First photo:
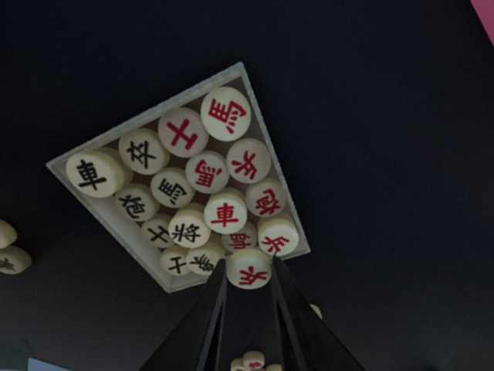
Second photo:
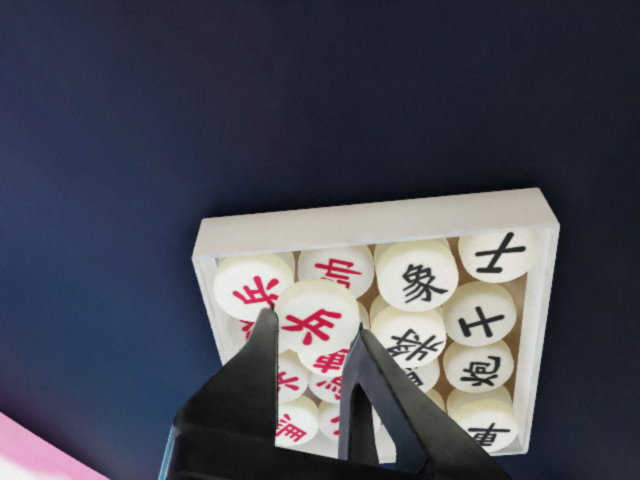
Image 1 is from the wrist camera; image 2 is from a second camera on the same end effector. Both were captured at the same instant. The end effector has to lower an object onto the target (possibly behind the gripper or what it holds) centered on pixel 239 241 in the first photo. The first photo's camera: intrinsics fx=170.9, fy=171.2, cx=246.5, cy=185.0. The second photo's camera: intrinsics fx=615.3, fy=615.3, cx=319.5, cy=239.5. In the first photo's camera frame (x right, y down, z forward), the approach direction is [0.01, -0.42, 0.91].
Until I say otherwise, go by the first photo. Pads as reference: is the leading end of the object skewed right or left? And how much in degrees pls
0°

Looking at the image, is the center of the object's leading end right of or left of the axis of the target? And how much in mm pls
right, 7.1 mm

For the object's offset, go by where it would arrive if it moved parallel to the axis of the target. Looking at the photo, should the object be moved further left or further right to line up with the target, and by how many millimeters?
Further left, 7.1 mm
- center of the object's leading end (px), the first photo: (248, 262)
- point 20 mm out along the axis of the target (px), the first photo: (237, 264)
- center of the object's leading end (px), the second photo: (316, 308)
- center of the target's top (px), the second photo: (336, 277)
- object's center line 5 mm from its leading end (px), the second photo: (316, 318)
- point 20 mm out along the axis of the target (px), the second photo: (337, 316)
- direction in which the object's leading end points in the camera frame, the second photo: [-0.01, -0.58, 0.81]
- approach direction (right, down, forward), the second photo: [0.00, -0.58, 0.81]
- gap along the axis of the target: 18.4 mm
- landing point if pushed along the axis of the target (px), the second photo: (316, 271)
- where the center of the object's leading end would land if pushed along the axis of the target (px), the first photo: (248, 241)
